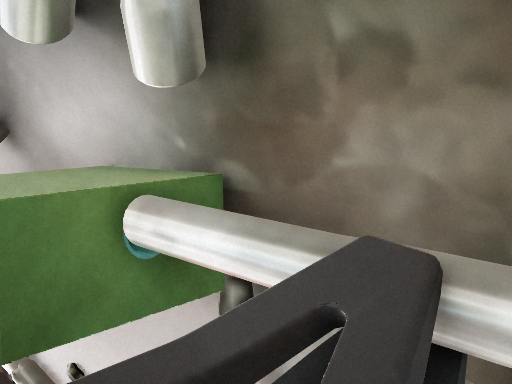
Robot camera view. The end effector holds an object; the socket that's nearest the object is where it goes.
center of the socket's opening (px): (148, 227)
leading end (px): (141, 219)
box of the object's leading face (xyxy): [119, 194, 162, 244]
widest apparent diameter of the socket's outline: 57 px
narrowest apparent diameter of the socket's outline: 43 px
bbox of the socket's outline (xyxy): [126, 198, 169, 255]
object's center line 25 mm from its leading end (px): (208, 237)
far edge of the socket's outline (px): (169, 230)
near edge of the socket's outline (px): (126, 223)
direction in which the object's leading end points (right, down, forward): [-0.70, -0.12, 0.70]
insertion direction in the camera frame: [-0.78, -0.07, 0.62]
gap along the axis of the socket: 0.0037 m
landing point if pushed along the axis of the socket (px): (132, 218)
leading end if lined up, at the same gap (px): (158, 228)
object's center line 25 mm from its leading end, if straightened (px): (218, 230)
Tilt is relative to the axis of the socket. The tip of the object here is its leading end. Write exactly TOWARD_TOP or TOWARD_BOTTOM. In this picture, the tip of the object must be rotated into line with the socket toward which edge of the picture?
TOWARD_BOTTOM
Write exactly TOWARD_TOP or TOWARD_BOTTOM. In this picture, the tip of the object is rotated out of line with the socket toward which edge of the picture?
TOWARD_TOP
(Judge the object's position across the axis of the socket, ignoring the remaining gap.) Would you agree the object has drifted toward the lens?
Yes
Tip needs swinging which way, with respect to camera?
Toward the camera.
